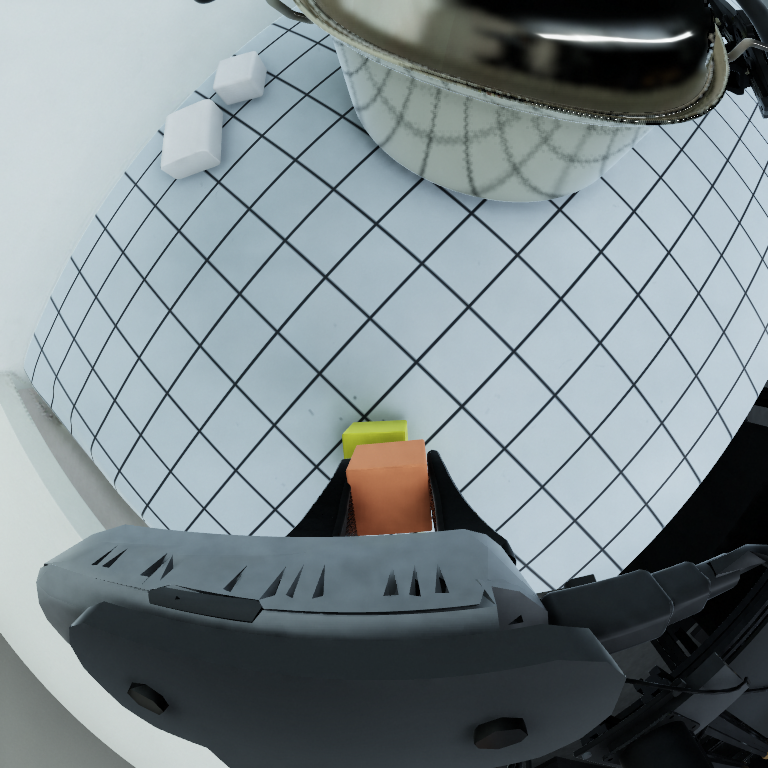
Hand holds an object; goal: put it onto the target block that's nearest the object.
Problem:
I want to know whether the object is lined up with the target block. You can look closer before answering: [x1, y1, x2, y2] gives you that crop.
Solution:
[310, 390, 480, 560]
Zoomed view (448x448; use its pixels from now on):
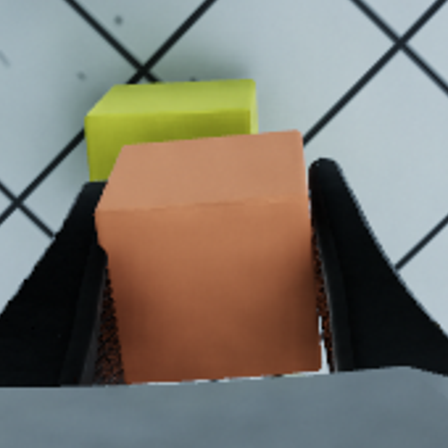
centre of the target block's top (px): [171, 194]
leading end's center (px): [219, 216]
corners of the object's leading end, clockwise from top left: [120, 143], [301, 127], [314, 284], [144, 298]
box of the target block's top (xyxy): [82, 108, 259, 274]
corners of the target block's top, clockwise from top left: [82, 115], [250, 108], [259, 270], [96, 274]
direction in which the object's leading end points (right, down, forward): [0.07, -0.17, 0.98]
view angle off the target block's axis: 18°
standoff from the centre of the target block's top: 8.7 mm
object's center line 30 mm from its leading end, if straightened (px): [207, 273]
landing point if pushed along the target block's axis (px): [222, 203]
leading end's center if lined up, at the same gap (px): [166, 207]
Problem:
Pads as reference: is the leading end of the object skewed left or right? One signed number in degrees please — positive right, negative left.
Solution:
0
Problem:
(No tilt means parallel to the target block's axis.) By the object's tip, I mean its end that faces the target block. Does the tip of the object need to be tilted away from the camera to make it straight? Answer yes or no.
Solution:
yes
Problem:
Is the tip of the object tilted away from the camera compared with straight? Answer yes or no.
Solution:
no
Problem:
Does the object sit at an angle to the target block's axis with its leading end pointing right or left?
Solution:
left
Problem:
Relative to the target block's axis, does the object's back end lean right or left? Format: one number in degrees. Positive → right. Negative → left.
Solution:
3
